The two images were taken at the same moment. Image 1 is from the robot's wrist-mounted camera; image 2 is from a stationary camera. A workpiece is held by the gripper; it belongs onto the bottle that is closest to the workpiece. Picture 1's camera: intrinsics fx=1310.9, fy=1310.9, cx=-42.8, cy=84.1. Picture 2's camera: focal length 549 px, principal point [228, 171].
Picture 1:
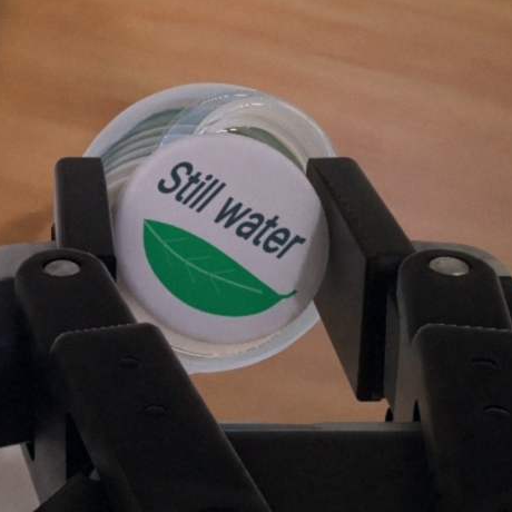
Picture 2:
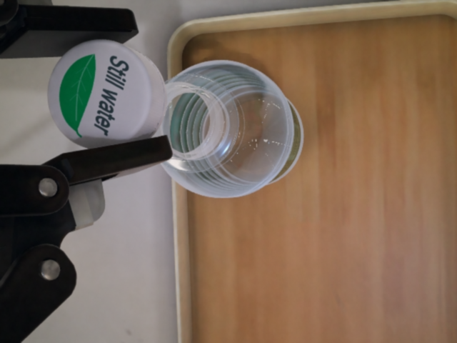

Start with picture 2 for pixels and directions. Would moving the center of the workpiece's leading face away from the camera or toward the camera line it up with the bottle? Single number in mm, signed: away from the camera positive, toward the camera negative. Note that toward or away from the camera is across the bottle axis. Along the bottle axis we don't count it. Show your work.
Picture 2: leading end at [116, 99], bottle at [176, 120]
Picture 1: leading end at [207, 251], bottle at [260, 170]
Let g be the gap along the axis, d the offset away from picture 2's camera, and s the offset downward in picture 2
s ≈ -2.2 mm
In picture 2 it looks 19.7 mm out along the axis: 0.29 g + 0.96 d + 0.02 s = 19.7
In picture 1 it looks -15.0 mm out along the axis: 0.24 g - 0.93 d + 0.28 s = -15.0
Solving: g = 9.1 mm, d = 17.8 mm
So: -17.8
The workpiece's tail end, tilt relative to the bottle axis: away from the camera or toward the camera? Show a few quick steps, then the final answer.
Leading end at [116, 99]
10 mm back along its center line: [104, 96]
If it were straight, that would be at [103, 96]
The difference has a component of 1.5 px toward the camera
At about 3.17 px/mm, that's 1.5 / 3.17 = 0.5 mm
Its tail end leans asin(0.5 / 10) = 3° that way, so its leading end points away from the camera
So: toward
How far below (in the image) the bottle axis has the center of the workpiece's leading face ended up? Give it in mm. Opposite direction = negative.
-2.2
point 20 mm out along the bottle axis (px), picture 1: [283, 148]
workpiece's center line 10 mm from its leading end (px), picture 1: [216, 241]
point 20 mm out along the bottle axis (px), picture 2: [157, 116]
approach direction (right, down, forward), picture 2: [0.19, -0.03, 0.98]
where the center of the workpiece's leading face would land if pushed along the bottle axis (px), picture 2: [127, 102]
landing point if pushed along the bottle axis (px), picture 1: [200, 257]
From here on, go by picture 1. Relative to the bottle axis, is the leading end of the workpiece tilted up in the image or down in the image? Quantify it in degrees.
3° down
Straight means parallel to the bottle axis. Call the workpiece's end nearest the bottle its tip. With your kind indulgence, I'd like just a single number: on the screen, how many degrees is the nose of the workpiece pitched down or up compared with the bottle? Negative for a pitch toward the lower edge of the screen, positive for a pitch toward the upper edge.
-3°
